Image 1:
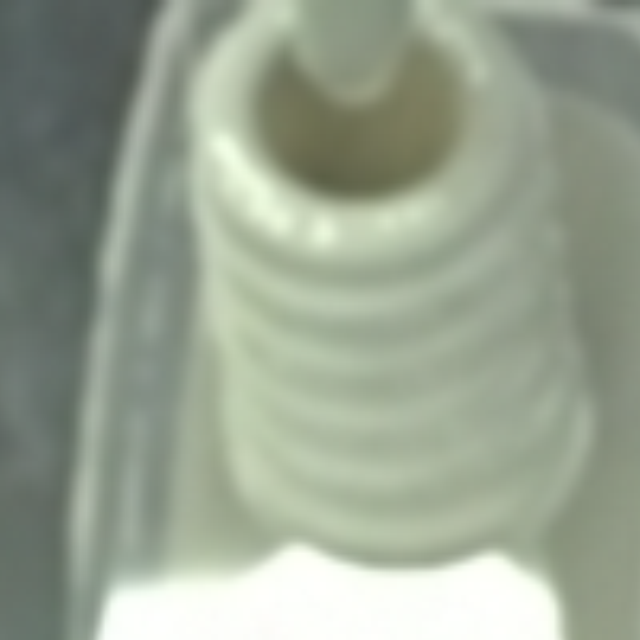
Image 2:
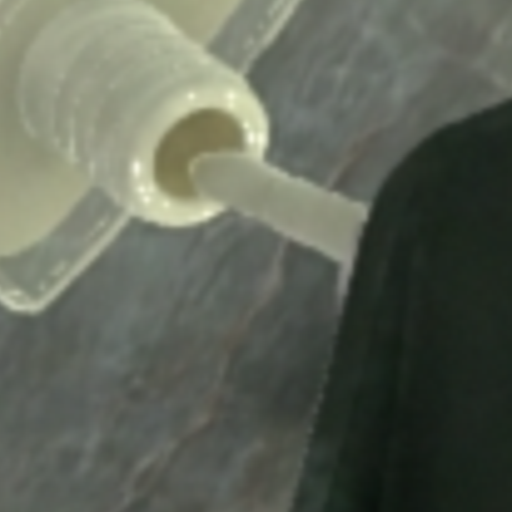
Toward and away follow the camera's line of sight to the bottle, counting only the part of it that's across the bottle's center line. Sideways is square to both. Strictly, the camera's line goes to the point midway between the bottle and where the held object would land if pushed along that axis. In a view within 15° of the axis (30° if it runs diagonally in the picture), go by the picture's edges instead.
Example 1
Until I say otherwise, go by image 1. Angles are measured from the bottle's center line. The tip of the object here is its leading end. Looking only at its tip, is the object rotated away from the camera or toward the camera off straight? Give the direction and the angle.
Away from the camera, 8°

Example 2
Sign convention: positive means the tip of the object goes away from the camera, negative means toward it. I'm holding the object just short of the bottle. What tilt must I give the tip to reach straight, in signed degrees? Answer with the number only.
-8
